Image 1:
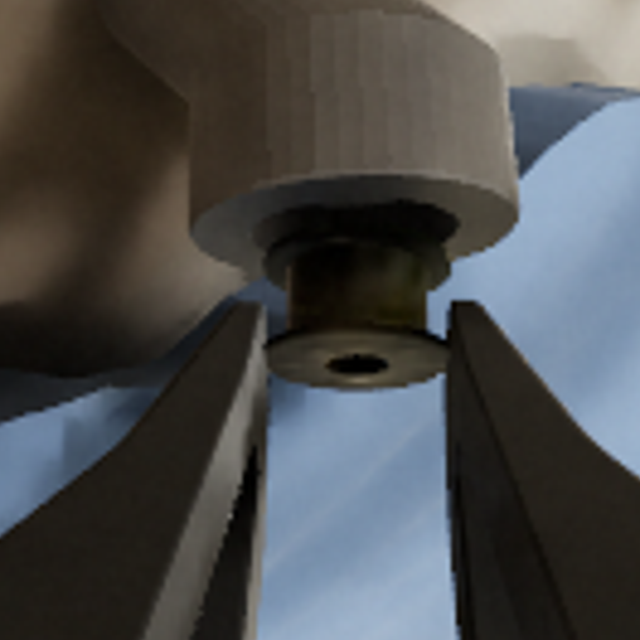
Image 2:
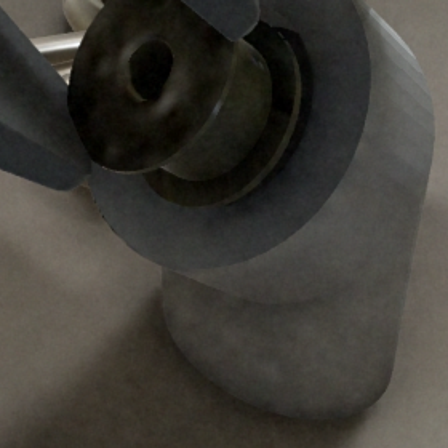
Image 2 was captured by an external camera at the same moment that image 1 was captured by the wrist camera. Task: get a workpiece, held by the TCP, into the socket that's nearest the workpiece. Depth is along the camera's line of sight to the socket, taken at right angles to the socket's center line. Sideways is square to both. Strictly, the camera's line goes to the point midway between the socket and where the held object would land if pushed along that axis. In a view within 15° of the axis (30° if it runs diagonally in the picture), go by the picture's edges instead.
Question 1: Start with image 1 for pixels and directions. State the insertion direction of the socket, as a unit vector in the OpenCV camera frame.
[-0.04, -0.90, 0.44]
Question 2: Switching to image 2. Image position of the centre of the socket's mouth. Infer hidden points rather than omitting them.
(217, 104)
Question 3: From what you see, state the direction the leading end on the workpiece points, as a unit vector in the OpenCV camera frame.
[0.54, 0.16, 0.82]
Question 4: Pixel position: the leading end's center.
(217, 114)
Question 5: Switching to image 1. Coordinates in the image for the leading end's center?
(358, 262)
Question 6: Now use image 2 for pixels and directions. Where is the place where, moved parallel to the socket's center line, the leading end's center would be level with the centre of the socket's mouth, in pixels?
(229, 122)
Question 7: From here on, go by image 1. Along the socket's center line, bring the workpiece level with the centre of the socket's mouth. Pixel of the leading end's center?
(356, 240)
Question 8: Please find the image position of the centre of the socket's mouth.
(355, 233)
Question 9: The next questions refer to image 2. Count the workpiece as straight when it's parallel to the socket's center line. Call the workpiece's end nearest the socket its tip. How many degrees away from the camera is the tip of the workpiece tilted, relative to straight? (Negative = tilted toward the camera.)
-8°
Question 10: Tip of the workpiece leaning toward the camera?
Yes
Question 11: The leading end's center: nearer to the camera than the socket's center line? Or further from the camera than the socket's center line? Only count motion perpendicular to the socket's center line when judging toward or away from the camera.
nearer
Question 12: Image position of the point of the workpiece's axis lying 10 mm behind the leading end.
(156, 74)
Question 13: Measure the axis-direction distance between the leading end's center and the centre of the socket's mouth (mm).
2.5
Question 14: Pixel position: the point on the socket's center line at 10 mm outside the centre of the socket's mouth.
(166, 71)
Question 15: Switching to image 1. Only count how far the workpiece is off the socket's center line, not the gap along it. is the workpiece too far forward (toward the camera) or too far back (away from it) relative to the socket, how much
too far back, 2.6 mm
